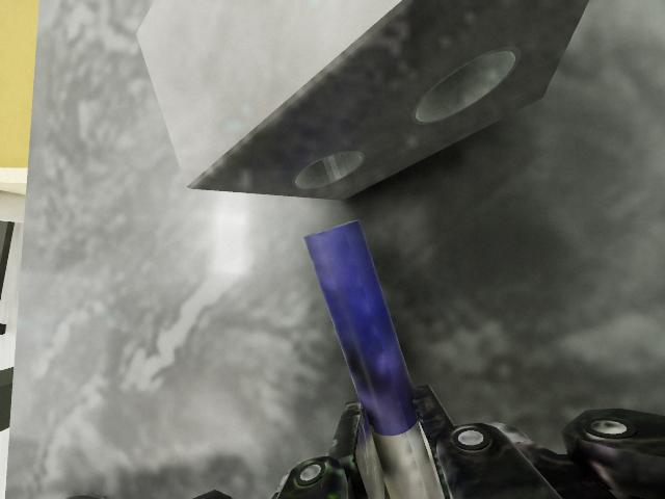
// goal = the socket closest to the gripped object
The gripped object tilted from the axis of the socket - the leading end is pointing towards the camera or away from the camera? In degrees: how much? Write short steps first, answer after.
Leading end at (330, 226)
50 mm back along its center line: (383, 376)
If it were straight, that would be at (389, 388)
The difference has a component of 11.4 px away from the camera
At about 1.58 px/mm, that's 11.4 / 1.58 = 7.2 mm
Its tail end leans asin(7.2 / 50) = 8° that way, so its leading end points towards the camera
=> 8° towards
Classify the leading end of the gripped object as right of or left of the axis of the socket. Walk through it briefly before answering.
Leading end at (330, 226), socket at (328, 171)
Gap along the axis ≈ 15.6 mm
Pushed straight in, it lands at (313, 178)
Its miss has a component of 16.7 px left
Scale that way ≈ 3.32 px/mm
Offset = 16.7 / 3.32 = 5.0 mm
=> Left
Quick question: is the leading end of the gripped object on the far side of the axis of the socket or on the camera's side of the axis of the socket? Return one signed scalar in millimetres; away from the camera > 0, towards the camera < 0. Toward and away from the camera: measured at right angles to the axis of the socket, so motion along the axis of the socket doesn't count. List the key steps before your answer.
Leading end at (330, 226), socket at (328, 171)
Gap along the axis ≈ 15.6 mm
Pushed straight in, it lands at (313, 178)
Its miss has a component of 1.0 px away from the camera
Scale that way ≈ 1.13 px/mm
Offset = 1.0 / 1.13 = 0.9 mm
=> 0.9
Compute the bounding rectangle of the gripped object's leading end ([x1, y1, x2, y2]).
[303, 216, 358, 236]
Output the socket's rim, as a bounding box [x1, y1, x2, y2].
[295, 152, 361, 187]
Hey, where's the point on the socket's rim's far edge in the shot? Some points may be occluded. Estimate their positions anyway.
(331, 182)
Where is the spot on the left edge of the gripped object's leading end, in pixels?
(302, 236)
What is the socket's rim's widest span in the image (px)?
71
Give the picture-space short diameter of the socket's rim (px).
24
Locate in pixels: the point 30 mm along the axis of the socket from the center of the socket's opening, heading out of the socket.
(363, 266)
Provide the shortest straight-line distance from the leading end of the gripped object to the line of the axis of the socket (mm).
5.1
